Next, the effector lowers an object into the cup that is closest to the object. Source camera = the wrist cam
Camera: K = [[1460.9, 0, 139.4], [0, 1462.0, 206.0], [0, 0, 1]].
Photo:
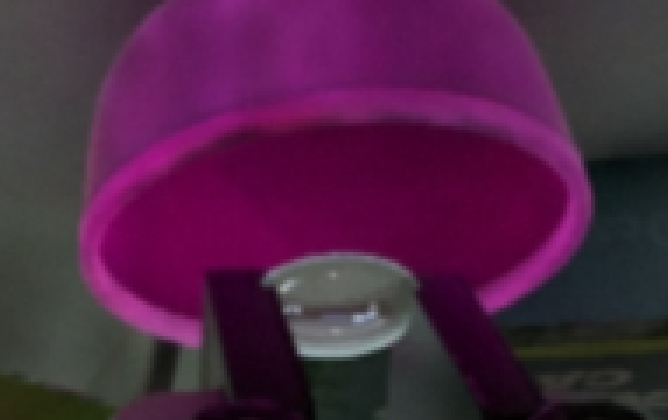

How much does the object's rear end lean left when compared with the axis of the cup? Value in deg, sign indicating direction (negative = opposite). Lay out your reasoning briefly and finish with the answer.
Leading end at [332, 279]
10 mm back along its center line: [339, 361]
If it were straight, that would be at [341, 359]
The difference has a component of 2.3 px left
At about 8.99 px/mm, that's 2.3 / 8.99 = 0.3 mm
Its rear end leans asin(0.3 / 10) = 2° that way, so its leading end points right
So: +2
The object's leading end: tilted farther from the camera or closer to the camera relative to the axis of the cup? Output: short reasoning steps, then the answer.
If it were straight, the object would be seen about 64° from end-on
It's seen about 67° from end-on
Its rear end leans 67 - 64 = 3° farther from the camera, so its leading end points closer to the camera
So: closer
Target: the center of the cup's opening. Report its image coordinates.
[333, 251]
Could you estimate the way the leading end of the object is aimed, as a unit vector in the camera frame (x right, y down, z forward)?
[-0.02, -0.90, 0.44]
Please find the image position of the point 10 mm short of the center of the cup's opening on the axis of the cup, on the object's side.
[342, 330]
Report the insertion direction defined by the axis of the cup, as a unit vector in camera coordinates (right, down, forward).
[-0.04, -0.87, 0.50]
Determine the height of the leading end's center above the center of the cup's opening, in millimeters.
3.3
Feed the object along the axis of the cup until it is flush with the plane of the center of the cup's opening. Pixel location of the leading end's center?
[329, 254]
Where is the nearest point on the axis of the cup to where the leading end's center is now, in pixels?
[336, 277]
